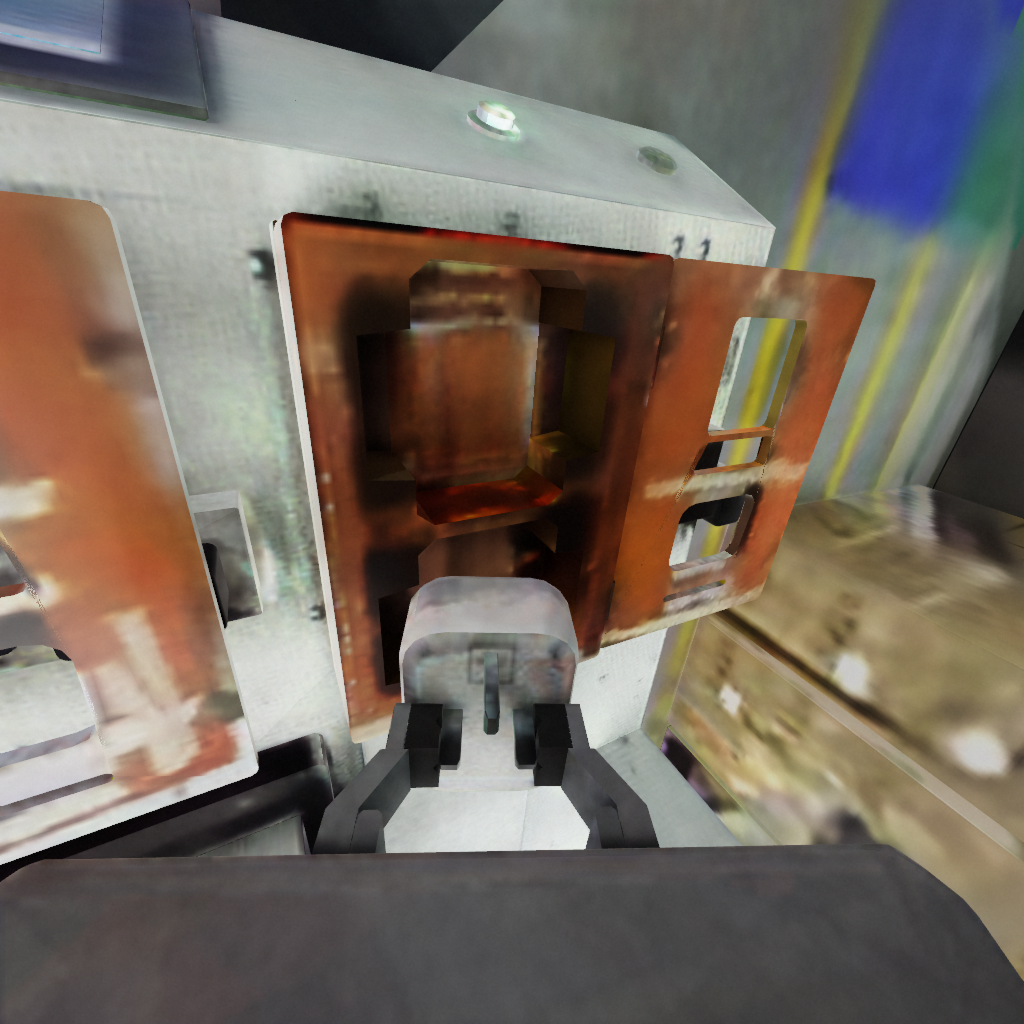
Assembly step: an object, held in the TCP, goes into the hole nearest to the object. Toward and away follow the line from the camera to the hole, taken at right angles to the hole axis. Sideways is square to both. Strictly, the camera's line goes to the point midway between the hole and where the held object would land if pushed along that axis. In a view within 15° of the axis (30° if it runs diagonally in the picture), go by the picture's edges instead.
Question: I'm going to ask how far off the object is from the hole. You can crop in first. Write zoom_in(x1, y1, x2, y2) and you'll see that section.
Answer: zoom_in(210, 350, 710, 850)
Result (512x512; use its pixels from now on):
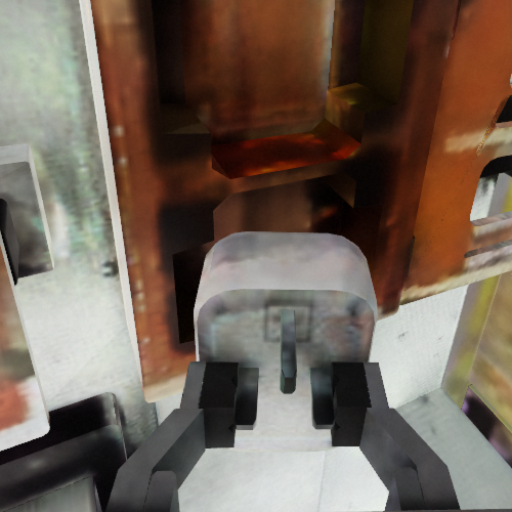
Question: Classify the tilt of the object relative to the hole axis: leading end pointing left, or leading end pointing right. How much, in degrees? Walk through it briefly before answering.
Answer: Leading end at (283, 313)
50 mm back along its center line: (283, 443)
If it were straight, that would be at (354, 426)
The difference has a component of 67.8 px left
At about 3.6 px/mm, that's 67.8 / 3.6 = 18.8 mm
Its tail end leans asin(18.8 / 50) = 22° that way, so its leading end points right
=> Right, 22 deg
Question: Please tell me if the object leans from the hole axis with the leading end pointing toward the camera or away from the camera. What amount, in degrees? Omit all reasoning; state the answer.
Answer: Away, 11 deg
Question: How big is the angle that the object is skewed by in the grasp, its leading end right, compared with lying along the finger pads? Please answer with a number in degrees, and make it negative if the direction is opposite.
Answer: 0
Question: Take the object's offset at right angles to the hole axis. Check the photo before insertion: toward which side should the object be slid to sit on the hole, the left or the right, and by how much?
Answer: The right, 10.2 mm
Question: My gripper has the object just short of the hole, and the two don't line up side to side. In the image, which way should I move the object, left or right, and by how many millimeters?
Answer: Right, 10.2 mm
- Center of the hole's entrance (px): (286, 270)
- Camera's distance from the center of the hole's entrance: 20.5 cm
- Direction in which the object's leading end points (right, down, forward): [-0.05, -0.47, 0.88]
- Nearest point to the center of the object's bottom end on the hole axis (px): (309, 303)
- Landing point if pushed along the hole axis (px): (261, 278)
